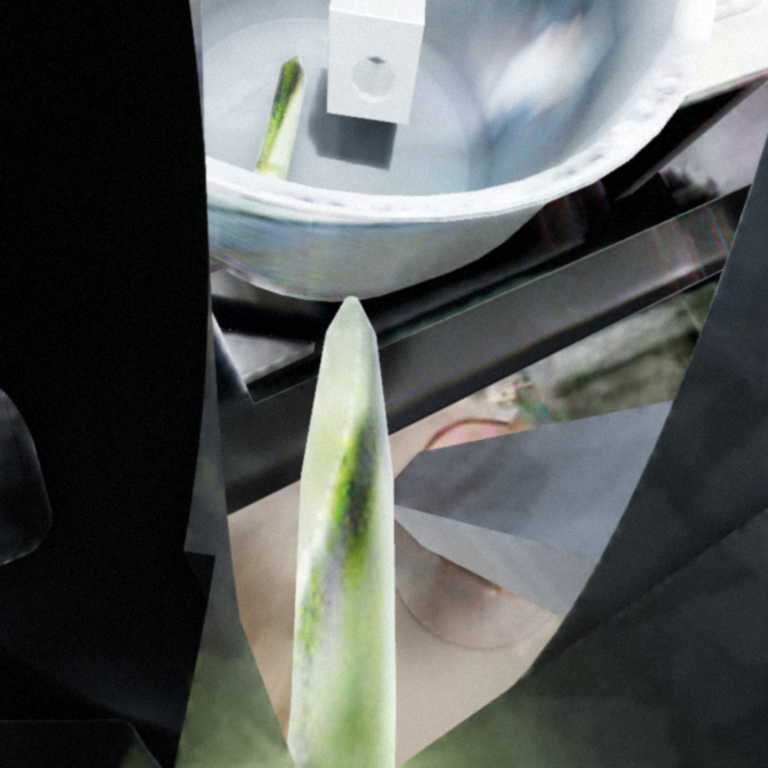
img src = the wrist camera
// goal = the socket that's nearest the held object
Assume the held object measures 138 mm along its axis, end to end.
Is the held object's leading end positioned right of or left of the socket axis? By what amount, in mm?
2.1 mm right
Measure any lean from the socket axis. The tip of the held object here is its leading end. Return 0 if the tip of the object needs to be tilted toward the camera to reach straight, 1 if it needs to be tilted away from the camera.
0
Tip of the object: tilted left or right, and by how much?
Left by 3.5°
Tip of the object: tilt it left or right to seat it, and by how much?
Right by 3.5°
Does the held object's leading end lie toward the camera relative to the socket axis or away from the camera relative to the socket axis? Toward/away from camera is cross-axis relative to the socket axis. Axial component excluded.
Away
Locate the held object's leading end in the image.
(351, 300)
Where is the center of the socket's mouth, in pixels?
(373, 80)
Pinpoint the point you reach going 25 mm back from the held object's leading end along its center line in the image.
(349, 371)
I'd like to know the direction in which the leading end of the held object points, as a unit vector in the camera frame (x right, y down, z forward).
[-0.01, -0.83, 0.55]
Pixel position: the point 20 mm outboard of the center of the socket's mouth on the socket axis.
(370, 105)
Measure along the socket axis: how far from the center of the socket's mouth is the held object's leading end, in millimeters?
119.5 mm
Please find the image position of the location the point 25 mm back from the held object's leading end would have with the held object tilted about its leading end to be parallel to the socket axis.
(343, 372)
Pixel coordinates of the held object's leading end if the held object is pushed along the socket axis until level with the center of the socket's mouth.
(377, 89)
